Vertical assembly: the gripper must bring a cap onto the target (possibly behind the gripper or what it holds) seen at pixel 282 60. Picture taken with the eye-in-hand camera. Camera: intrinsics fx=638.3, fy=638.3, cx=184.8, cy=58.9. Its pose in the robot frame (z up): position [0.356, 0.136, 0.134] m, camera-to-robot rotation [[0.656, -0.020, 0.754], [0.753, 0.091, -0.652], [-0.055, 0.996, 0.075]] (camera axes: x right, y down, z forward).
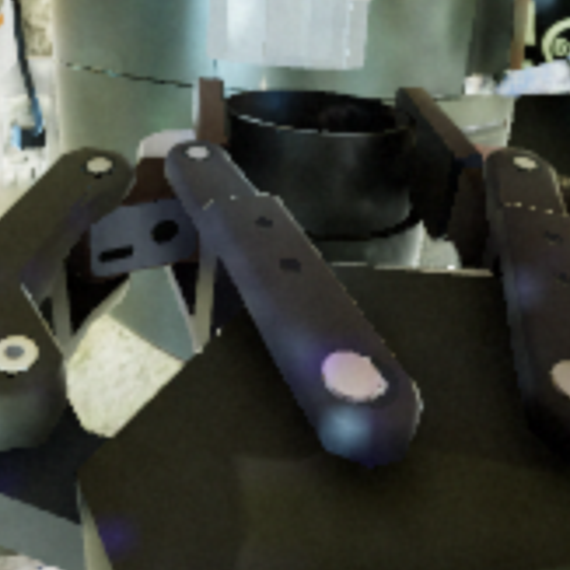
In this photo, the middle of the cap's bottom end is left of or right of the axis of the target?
right
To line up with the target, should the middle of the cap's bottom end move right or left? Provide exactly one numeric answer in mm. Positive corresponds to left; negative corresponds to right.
9
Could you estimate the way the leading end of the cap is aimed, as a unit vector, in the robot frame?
[-0.07, 0.04, -1.00]
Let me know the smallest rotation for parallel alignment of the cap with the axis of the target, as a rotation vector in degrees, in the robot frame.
[-2, -4, 0]
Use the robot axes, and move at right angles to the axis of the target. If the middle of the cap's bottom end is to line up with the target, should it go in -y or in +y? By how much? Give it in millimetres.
-y, 14 mm
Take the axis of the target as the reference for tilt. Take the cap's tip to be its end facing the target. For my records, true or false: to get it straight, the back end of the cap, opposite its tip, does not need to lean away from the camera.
True
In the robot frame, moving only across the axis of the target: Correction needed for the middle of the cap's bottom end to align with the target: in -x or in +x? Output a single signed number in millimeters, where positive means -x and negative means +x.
-6
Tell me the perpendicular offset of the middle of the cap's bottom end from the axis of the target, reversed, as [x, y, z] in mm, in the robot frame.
[5.6, -13.9, 0.0]
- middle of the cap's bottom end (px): (315, 107)
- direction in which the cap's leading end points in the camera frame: [0.04, -0.99, -0.15]
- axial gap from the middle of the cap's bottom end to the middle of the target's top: 10 mm
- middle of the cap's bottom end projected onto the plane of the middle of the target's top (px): (318, 66)
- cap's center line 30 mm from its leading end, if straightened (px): (307, 227)
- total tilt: 4.5°
